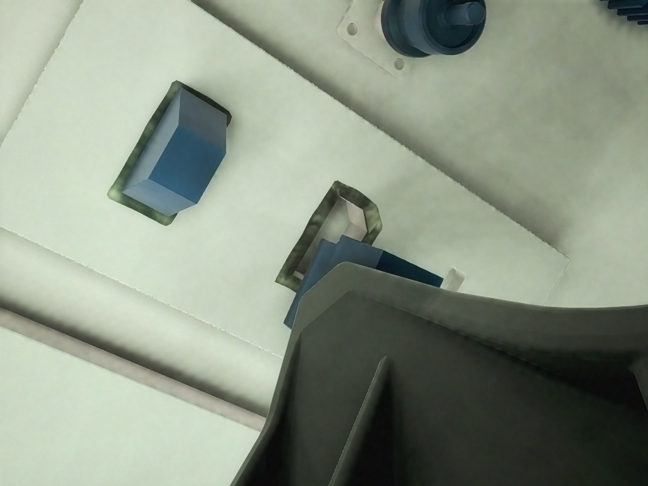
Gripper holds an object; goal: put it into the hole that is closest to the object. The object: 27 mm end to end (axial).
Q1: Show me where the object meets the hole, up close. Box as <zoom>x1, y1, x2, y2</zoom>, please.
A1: <zoom>180, 90, 450, 360</zoom>
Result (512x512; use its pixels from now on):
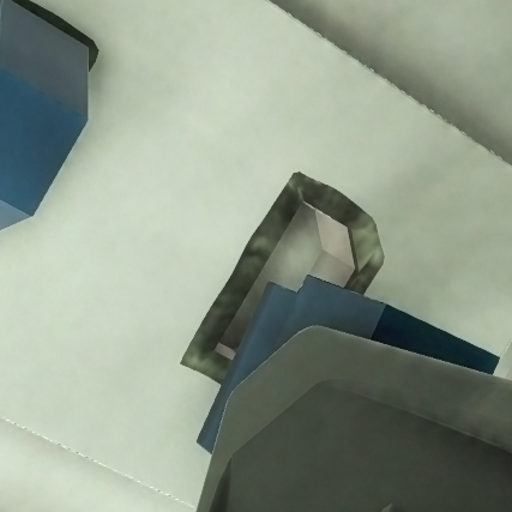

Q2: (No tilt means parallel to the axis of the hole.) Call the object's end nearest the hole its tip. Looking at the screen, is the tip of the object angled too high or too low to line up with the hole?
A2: Too low

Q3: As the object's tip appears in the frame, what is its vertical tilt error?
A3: Tip tilted down

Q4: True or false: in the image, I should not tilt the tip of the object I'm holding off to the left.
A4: True

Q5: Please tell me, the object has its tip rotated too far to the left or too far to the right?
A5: Too far to the left.

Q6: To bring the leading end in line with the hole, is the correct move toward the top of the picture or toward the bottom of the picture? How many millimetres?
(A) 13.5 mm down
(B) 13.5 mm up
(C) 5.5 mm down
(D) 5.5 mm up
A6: D

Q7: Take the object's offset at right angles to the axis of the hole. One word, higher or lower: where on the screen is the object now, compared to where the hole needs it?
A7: lower

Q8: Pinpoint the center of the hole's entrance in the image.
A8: (295, 297)

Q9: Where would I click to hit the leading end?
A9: (269, 377)

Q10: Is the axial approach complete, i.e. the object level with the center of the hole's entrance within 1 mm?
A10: no

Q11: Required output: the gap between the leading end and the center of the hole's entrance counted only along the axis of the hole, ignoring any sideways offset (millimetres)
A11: 8.5 mm

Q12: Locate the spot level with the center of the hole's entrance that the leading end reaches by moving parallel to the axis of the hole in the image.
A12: (242, 352)

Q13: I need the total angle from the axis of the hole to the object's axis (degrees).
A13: 6 deg

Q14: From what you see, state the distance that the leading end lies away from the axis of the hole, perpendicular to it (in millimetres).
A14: 8.1 mm
